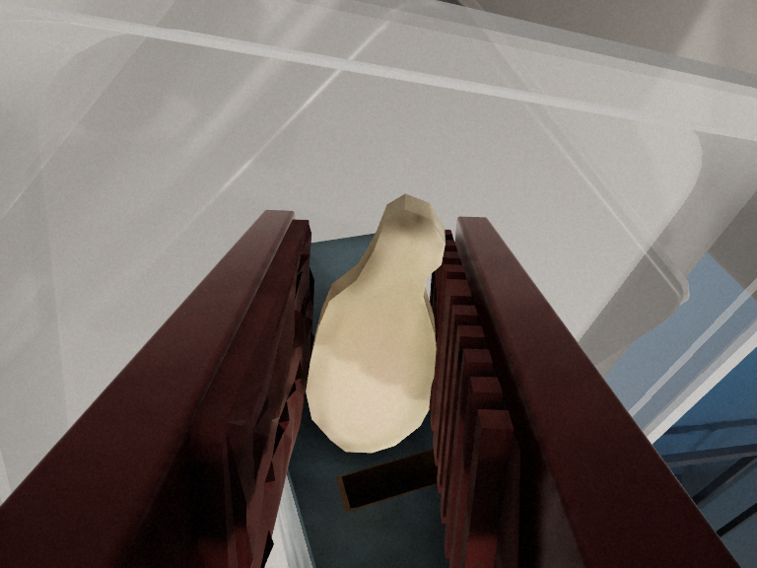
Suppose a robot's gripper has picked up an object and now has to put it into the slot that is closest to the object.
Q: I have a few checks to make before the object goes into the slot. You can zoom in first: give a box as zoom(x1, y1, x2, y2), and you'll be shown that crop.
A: zoom(80, 118, 530, 568)
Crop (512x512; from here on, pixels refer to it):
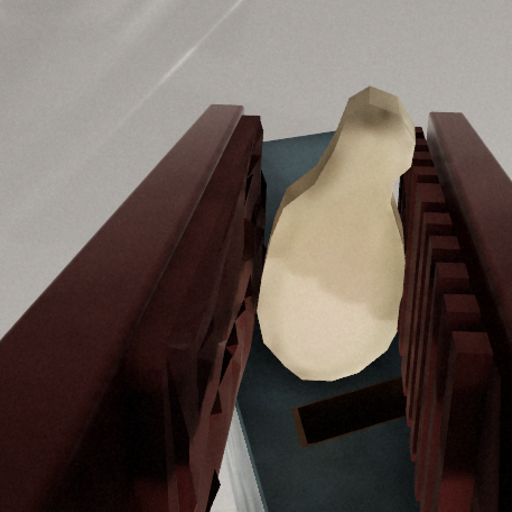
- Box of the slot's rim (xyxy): [295, 369, 445, 445]
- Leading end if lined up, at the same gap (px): (379, 379)
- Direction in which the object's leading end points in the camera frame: [-0.15, 0.84, 0.52]

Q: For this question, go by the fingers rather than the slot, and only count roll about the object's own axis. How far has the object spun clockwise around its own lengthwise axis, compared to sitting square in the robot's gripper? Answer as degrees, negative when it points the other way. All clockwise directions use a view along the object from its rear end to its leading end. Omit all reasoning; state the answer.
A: -5

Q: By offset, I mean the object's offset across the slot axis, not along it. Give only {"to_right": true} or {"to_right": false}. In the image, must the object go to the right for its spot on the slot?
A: {"to_right": true}

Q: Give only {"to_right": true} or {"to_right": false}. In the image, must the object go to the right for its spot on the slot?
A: {"to_right": true}
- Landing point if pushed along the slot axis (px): (316, 398)
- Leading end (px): (321, 372)
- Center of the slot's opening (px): (371, 405)

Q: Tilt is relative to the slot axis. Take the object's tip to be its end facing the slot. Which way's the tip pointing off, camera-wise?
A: Toward the camera.

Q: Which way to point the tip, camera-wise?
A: Away from the camera.
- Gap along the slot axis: 6.3 mm
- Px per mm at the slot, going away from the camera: 7.5
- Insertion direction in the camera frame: [-0.11, 0.71, 0.70]
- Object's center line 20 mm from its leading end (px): (349, 231)

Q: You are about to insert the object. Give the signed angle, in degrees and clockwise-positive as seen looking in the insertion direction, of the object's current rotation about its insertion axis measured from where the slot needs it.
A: +18°

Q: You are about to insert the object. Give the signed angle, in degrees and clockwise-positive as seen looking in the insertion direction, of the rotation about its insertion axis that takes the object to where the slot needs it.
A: -18°
